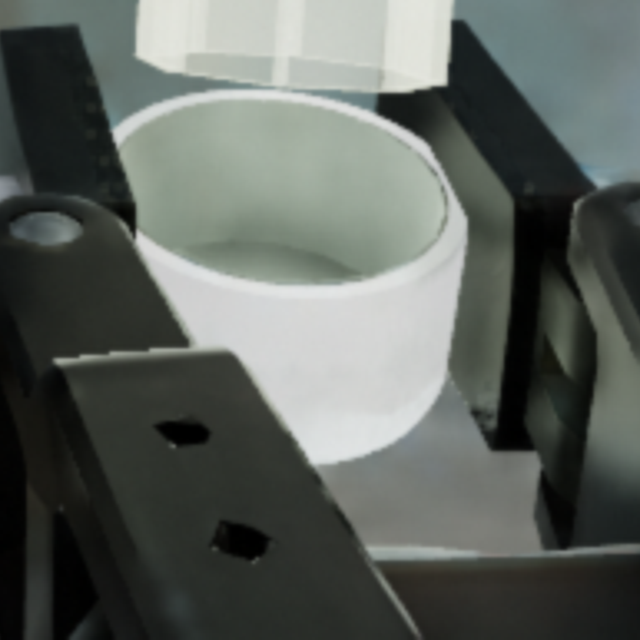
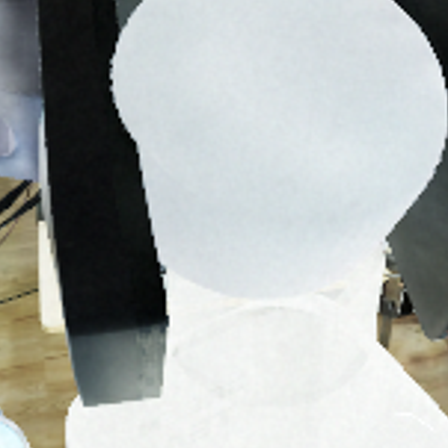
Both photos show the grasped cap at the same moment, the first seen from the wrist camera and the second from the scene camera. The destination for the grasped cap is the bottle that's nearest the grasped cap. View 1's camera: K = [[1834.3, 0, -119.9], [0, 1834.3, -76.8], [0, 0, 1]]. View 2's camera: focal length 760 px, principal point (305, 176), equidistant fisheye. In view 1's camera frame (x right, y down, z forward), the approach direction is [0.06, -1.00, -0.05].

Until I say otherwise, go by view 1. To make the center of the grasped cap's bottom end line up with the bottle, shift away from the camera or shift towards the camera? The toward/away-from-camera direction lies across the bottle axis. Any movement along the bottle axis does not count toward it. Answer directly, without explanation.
Away
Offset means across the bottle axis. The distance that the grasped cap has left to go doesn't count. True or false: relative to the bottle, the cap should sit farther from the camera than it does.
True
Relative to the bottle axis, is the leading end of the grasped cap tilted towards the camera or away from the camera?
Towards
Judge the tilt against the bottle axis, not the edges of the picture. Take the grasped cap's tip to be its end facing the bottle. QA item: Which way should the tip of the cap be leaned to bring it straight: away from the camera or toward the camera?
The tip should be leaned 23.3° away from the camera.
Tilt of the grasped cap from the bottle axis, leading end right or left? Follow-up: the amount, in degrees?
Right, 1.0 degrees
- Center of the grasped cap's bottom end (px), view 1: (276, 184)
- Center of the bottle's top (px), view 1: (287, 70)
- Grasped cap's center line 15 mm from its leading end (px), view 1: (262, 332)
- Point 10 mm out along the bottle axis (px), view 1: (278, 189)
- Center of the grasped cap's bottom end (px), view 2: (256, 163)
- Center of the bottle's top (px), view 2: (271, 240)
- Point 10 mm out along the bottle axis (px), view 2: (271, 171)
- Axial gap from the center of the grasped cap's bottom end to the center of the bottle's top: 9.1 mm
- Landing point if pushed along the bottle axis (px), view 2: (257, 225)
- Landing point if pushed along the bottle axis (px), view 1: (284, 73)
